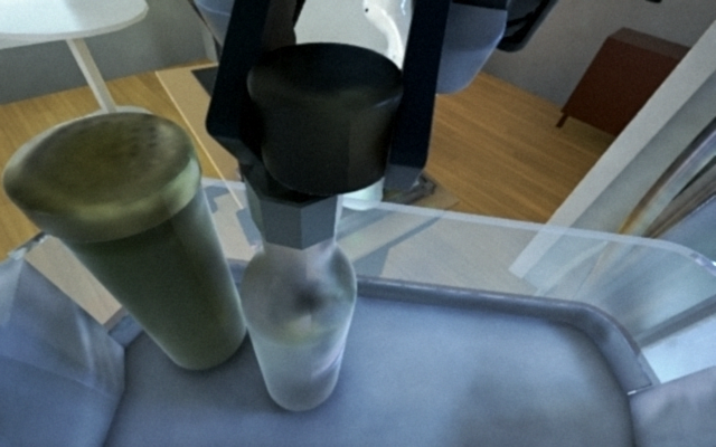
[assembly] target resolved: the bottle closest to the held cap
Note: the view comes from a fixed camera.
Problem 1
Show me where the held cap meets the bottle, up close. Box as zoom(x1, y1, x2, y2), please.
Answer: zoom(180, 0, 480, 300)
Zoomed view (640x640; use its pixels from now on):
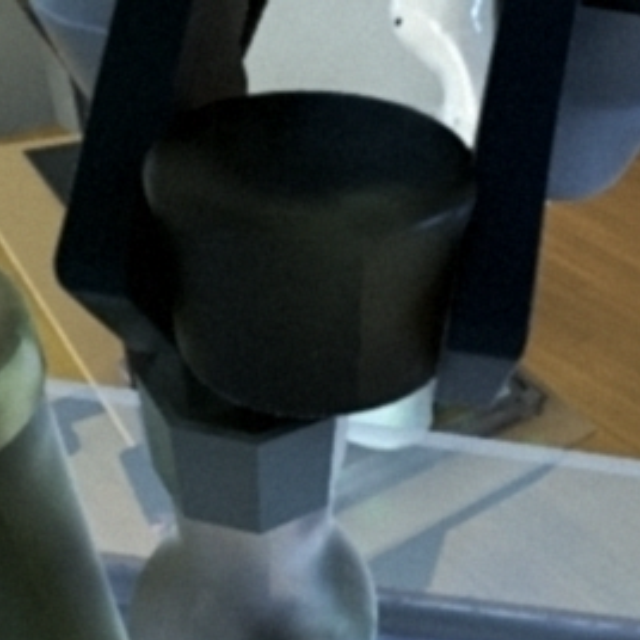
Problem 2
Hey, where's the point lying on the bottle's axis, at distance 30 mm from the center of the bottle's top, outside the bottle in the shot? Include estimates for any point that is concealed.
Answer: [241, 95]
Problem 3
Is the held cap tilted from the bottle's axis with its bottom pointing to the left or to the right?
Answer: right
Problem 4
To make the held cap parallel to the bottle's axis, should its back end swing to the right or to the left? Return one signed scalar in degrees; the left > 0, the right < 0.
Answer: -3
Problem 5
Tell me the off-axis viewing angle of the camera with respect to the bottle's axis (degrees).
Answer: 50 degrees
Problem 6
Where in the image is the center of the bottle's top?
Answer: [248, 366]
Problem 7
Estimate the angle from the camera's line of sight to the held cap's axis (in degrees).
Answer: 53 degrees
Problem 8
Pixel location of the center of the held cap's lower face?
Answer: [319, 327]
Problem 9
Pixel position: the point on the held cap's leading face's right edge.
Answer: [454, 327]
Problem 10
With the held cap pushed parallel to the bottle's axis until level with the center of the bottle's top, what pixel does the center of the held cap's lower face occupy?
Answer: [316, 371]
